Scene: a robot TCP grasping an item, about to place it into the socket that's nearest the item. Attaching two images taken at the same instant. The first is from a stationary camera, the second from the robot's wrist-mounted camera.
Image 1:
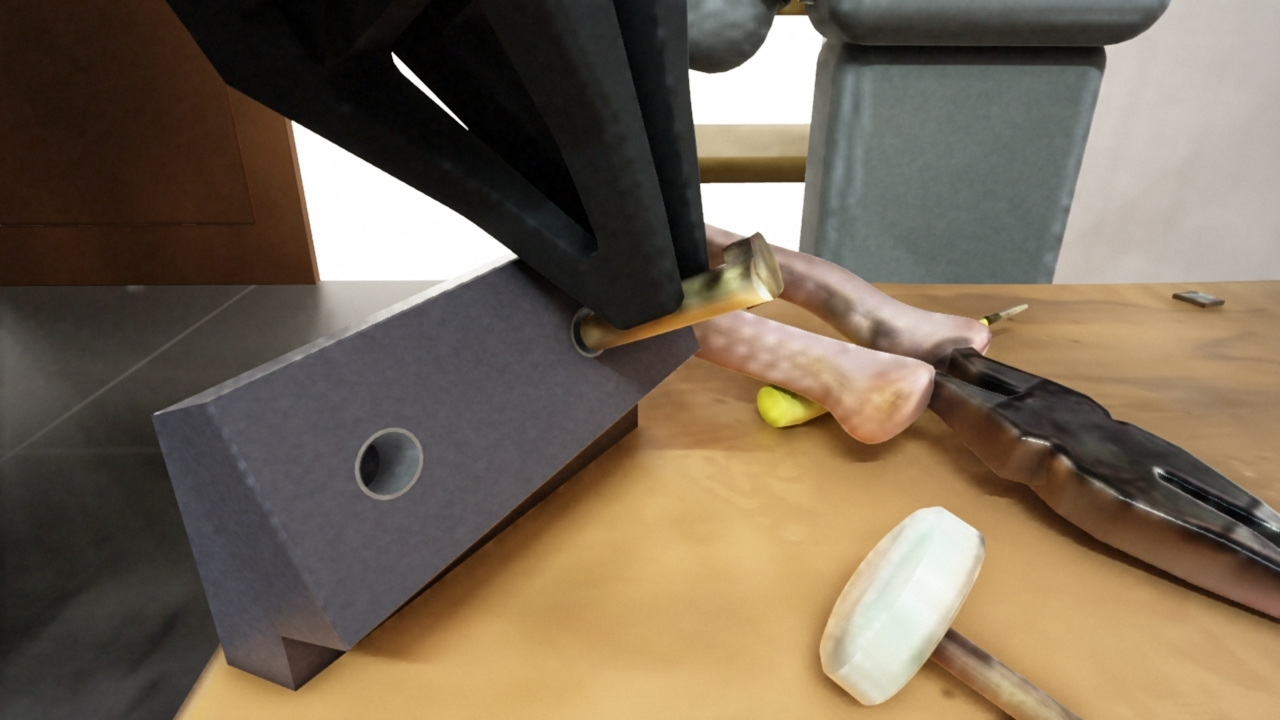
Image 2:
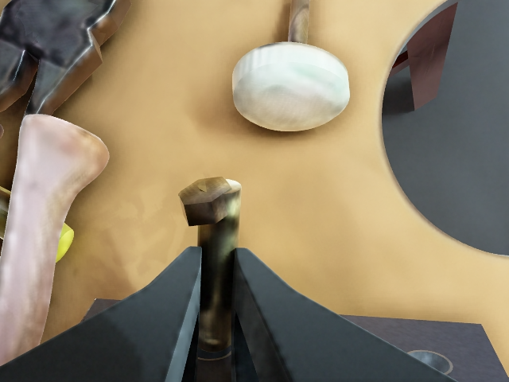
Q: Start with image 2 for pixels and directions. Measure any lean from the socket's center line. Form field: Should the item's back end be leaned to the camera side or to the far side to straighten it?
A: The back end should be leaned 5° to the far side.
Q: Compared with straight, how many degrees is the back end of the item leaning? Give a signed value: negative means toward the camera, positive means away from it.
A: -5°
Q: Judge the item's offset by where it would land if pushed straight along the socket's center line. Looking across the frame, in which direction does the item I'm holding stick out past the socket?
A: To the right.
